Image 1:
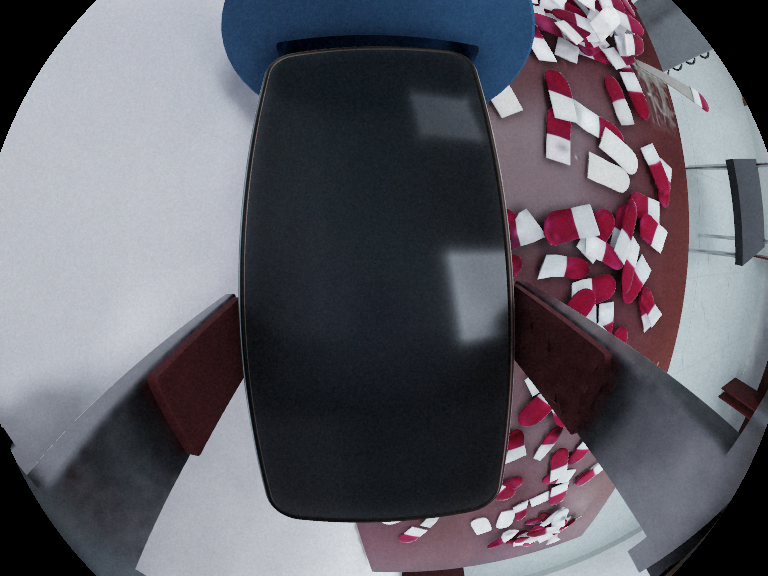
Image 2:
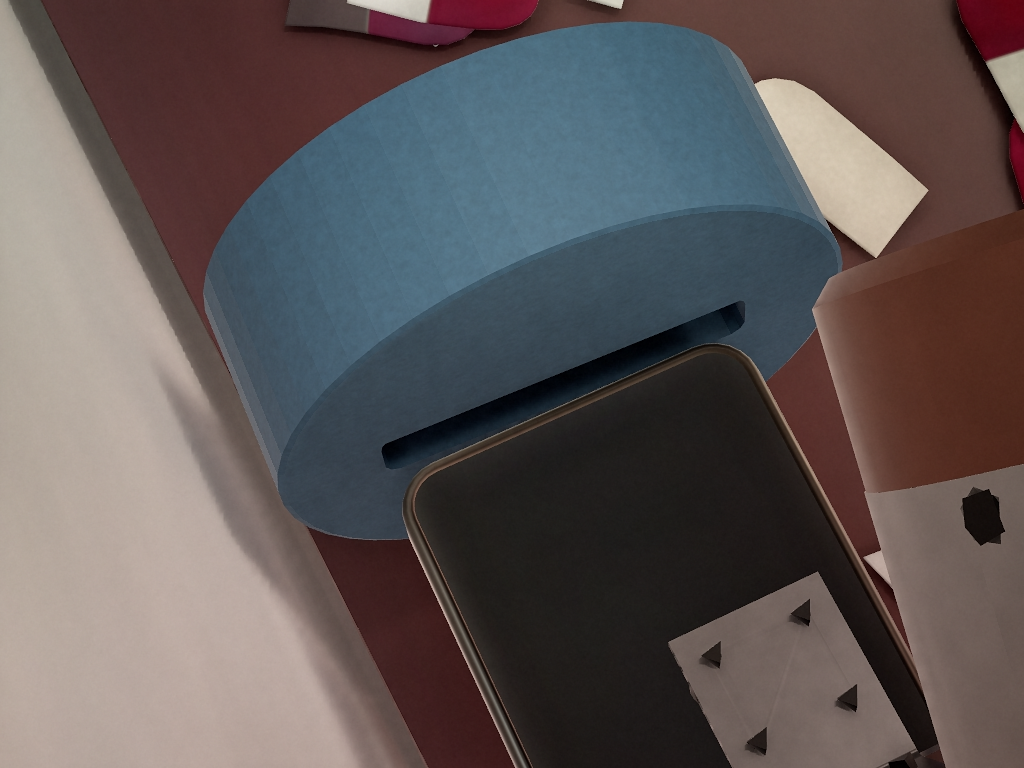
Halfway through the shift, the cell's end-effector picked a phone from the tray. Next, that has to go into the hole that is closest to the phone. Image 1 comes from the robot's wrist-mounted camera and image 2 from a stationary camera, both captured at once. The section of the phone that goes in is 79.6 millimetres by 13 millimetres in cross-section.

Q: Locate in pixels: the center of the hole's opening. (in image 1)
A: (377, 48)

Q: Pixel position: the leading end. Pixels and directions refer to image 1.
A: (370, 55)

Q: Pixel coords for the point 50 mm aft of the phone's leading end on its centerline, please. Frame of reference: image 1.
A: (372, 157)

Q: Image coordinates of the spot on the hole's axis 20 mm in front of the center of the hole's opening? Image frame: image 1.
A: (377, 79)

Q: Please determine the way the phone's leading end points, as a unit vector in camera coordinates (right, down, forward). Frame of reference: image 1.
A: [-0.03, -1.00, 0.04]

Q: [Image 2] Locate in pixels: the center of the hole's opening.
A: (565, 386)

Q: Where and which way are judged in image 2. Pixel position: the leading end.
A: (563, 412)

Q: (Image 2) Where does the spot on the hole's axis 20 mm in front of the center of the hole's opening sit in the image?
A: (603, 467)

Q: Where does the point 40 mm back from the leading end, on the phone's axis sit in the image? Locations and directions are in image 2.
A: (646, 578)

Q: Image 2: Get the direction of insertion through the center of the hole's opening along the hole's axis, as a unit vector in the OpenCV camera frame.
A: [-0.38, -0.84, 0.39]

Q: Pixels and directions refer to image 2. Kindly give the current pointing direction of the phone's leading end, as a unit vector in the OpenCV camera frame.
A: [-0.41, -0.83, 0.38]

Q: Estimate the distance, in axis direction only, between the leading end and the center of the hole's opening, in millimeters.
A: 5 mm

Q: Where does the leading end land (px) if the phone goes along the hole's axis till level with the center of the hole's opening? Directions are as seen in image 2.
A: (553, 390)

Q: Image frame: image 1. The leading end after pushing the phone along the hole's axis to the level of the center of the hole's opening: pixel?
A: (370, 47)

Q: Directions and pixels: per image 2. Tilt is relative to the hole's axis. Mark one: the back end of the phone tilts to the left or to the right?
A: right

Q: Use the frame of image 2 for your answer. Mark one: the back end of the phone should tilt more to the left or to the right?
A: left

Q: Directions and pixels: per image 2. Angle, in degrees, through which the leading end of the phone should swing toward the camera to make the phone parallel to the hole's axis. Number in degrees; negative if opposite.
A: -1

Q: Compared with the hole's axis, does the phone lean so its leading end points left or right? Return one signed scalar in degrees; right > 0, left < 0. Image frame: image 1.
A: -2

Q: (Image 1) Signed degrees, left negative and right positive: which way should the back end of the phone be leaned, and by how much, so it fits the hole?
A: -2°
